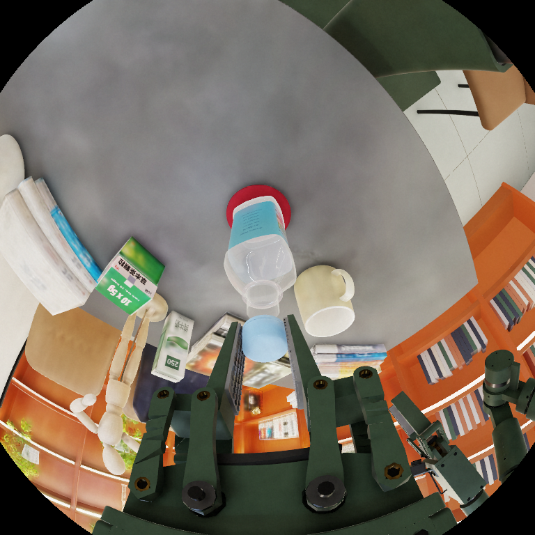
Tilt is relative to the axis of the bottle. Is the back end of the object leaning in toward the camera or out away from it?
toward
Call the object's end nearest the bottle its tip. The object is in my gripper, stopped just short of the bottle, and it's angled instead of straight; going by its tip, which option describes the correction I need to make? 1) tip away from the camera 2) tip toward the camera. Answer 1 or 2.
2
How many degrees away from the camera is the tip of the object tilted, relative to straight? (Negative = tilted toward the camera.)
9°
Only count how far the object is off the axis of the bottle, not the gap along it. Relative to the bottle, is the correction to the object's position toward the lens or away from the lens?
Toward the lens
